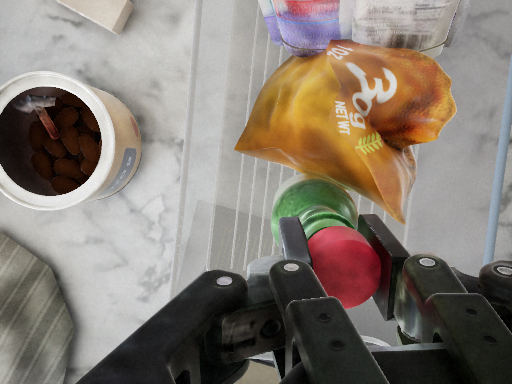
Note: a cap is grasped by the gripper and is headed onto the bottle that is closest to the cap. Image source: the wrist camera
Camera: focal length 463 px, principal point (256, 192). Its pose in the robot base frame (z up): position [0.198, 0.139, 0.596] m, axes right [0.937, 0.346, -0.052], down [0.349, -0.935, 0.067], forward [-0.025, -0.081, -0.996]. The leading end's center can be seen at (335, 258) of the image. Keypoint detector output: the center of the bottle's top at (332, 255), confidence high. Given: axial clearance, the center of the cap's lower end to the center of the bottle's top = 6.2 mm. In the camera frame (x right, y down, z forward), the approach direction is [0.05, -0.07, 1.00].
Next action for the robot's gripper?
Swing the cap's tail end 7° left and 12° up in the image, pivoting on its leading end. Then slide it straight on.

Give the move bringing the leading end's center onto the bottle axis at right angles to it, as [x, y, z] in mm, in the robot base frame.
[-0.2, -0.4, 0.0]

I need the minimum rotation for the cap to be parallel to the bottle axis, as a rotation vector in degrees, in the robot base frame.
[-9, -11, 0]

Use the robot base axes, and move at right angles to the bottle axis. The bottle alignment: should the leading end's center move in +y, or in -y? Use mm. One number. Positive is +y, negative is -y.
-0.4

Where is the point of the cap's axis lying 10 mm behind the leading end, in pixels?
(342, 271)

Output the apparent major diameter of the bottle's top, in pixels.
61 px

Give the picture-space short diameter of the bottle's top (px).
59 px

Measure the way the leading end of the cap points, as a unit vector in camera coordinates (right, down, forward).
[-0.07, -0.28, 0.96]

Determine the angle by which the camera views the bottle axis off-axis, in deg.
13°

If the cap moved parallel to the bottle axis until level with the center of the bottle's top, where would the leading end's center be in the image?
(333, 254)
